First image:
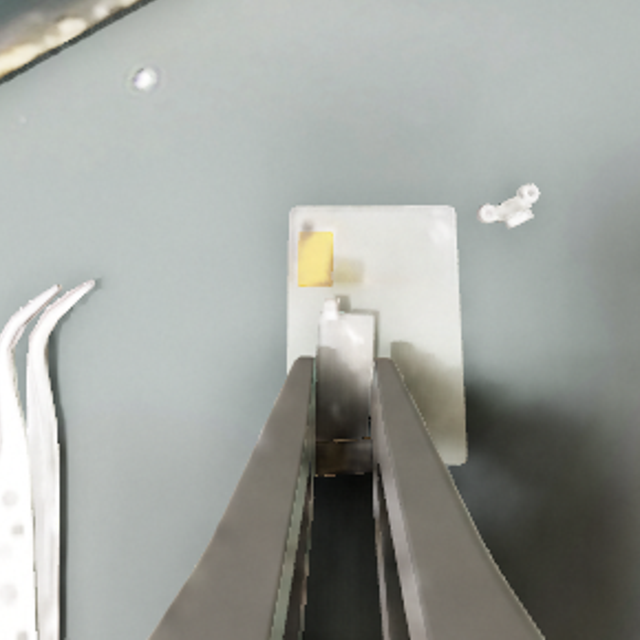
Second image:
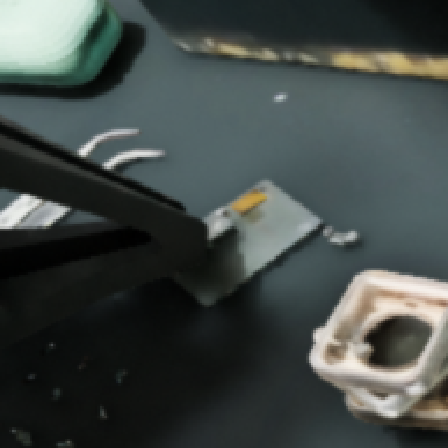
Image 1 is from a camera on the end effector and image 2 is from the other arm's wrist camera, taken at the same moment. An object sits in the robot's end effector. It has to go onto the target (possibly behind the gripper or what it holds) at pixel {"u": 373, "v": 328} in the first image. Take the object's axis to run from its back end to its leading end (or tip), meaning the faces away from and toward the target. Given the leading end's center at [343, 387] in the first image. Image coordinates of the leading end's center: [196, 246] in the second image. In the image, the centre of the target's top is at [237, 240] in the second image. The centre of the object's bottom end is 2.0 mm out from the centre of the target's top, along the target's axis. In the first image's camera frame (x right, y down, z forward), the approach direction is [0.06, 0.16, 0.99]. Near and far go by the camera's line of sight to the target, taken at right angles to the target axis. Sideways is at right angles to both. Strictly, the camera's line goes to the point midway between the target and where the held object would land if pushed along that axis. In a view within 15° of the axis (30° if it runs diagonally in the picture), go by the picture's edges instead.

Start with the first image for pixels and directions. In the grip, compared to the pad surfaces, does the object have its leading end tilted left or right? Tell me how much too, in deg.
Hard to tell from this view: probably between 21° left and 6° right. I'd look again from closer, or from another side.

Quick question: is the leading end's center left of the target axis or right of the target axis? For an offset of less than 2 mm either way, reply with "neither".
left

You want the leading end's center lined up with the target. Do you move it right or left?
right

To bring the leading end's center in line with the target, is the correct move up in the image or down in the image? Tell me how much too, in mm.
up, 10.9 mm

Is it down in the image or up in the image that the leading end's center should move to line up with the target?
up
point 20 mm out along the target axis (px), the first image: [380, 342]
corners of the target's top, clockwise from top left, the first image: [288, 205], [456, 204], [468, 466], [284, 460]
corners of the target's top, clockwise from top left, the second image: [148, 259], [265, 177], [323, 221], [206, 308]
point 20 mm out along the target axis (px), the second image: [191, 195]
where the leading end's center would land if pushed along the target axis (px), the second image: [201, 250]
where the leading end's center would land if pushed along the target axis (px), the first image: [343, 385]

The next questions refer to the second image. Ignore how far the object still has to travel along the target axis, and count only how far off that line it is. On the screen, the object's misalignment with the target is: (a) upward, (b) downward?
(b) downward

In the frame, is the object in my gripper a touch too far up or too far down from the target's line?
down

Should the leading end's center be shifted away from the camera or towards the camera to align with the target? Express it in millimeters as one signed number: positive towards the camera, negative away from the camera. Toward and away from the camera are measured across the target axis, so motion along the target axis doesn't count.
5.3

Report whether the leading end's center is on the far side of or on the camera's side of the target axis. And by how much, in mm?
far side, 5.3 mm
